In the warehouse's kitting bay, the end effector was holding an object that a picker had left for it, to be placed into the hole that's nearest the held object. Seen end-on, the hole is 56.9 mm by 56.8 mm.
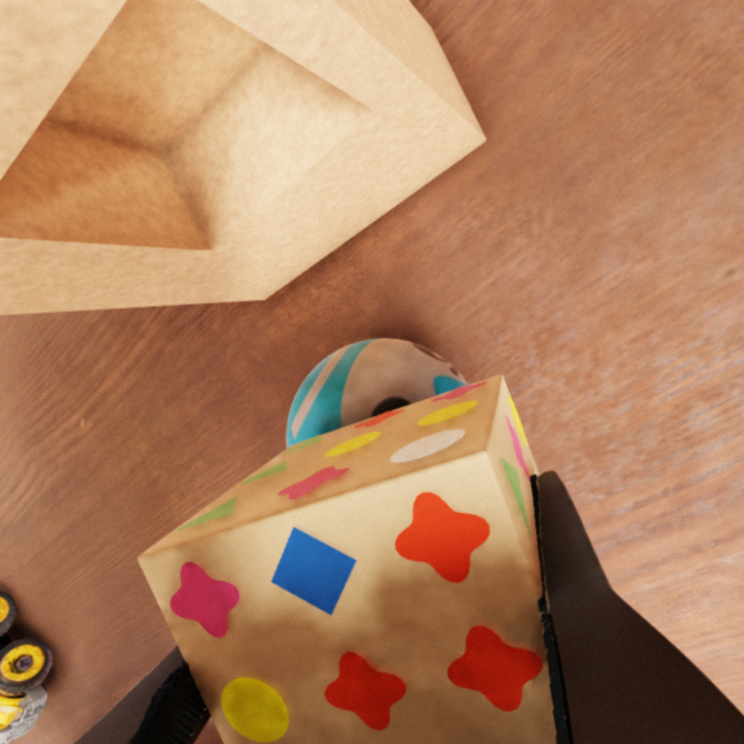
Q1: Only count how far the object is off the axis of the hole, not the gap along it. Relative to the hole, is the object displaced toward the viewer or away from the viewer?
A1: Toward the viewer

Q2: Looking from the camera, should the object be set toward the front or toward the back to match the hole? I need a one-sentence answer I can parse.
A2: It should be set toward the back.

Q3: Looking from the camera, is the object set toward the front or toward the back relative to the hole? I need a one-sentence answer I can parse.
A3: It is set toward the front.

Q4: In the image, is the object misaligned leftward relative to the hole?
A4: No

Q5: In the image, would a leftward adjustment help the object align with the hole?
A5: Yes

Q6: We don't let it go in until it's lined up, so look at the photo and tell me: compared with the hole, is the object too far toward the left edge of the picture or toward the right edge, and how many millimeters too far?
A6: Toward the right edge, 4.1 mm

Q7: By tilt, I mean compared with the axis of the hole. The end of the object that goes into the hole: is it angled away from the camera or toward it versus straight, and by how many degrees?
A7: Toward the camera, 7°

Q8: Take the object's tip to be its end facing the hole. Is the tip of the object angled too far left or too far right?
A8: Too far right

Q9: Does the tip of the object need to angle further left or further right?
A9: Further left
